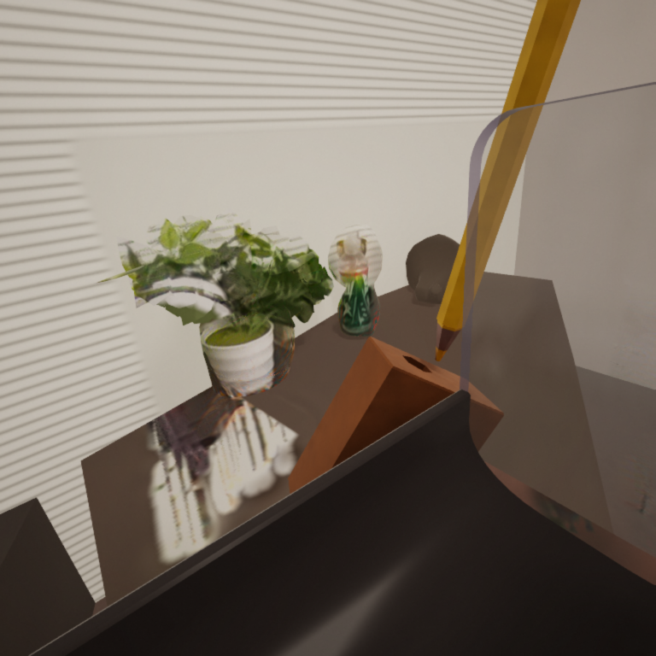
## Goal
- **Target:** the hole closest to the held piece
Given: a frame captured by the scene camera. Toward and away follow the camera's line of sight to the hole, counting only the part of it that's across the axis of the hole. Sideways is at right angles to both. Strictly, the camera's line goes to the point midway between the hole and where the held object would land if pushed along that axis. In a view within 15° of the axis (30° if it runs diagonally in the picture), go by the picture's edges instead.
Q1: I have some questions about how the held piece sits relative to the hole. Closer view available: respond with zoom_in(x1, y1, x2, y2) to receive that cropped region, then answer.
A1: zoom_in(370, 260, 520, 410)
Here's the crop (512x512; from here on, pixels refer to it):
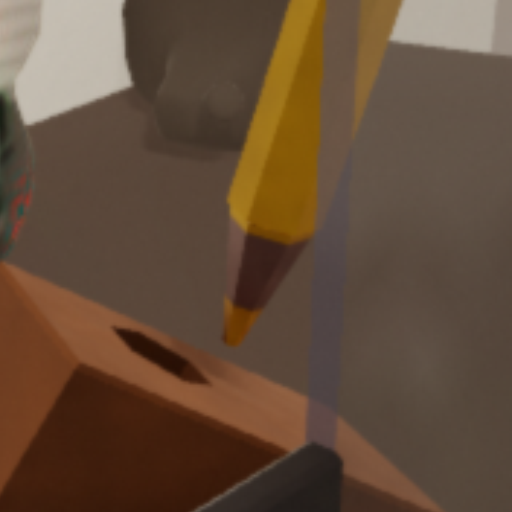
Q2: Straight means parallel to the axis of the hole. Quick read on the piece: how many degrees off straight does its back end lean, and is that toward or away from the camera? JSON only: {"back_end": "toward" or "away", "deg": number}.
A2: {"back_end": "toward", "deg": 17.6}
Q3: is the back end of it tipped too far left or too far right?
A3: left
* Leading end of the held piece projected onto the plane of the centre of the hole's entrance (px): (211, 373)
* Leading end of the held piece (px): (230, 342)
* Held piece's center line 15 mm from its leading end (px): (285, 180)
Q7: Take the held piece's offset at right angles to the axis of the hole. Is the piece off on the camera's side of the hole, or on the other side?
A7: the other side
